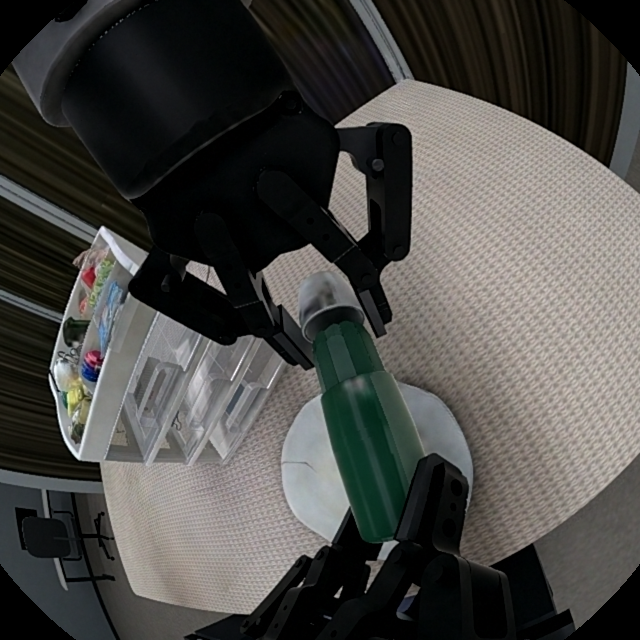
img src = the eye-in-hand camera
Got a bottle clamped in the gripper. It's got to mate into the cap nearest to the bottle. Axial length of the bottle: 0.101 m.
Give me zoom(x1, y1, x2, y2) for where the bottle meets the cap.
zoom(250, 240, 630, 620)
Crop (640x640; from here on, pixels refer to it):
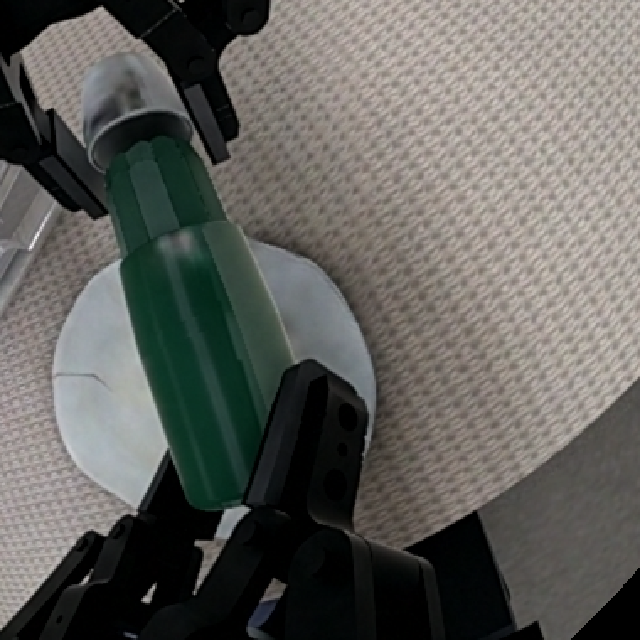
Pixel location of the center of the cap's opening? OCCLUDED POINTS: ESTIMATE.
(142,145)
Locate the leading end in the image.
(150,164)
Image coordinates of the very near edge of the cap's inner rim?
(132,116)
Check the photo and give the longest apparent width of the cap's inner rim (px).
99 px
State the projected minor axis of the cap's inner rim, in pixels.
55 px
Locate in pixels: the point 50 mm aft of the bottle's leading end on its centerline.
(201,312)
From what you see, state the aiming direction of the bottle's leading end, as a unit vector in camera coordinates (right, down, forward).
[-0.25, -0.77, 0.58]
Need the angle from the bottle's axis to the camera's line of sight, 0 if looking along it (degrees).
59°
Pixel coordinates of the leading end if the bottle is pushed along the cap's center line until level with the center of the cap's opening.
(139,133)
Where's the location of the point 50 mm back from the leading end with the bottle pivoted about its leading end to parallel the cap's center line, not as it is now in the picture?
(199,313)
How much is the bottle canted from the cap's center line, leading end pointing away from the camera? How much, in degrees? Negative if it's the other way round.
-1
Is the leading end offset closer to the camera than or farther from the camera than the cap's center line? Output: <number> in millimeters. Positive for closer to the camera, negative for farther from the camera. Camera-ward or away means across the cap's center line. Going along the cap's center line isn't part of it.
+7.6
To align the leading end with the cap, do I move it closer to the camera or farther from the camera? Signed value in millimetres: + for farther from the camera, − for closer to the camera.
+7.6
